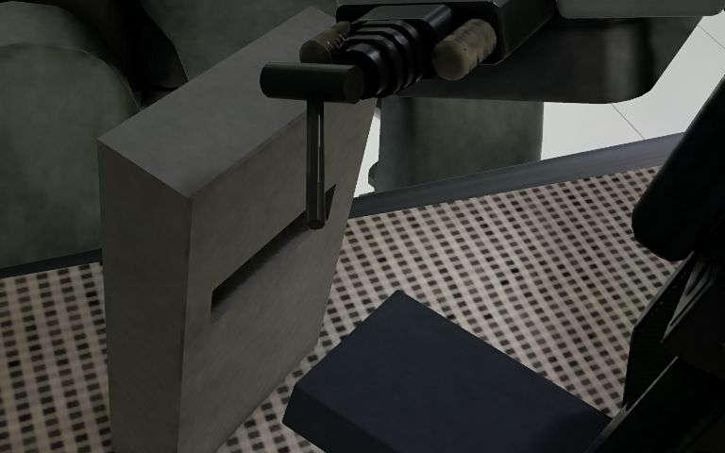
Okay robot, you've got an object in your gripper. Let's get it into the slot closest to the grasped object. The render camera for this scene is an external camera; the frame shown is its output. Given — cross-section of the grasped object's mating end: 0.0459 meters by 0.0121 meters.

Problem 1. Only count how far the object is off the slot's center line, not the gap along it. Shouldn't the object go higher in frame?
Yes
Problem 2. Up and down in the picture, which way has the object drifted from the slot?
Down
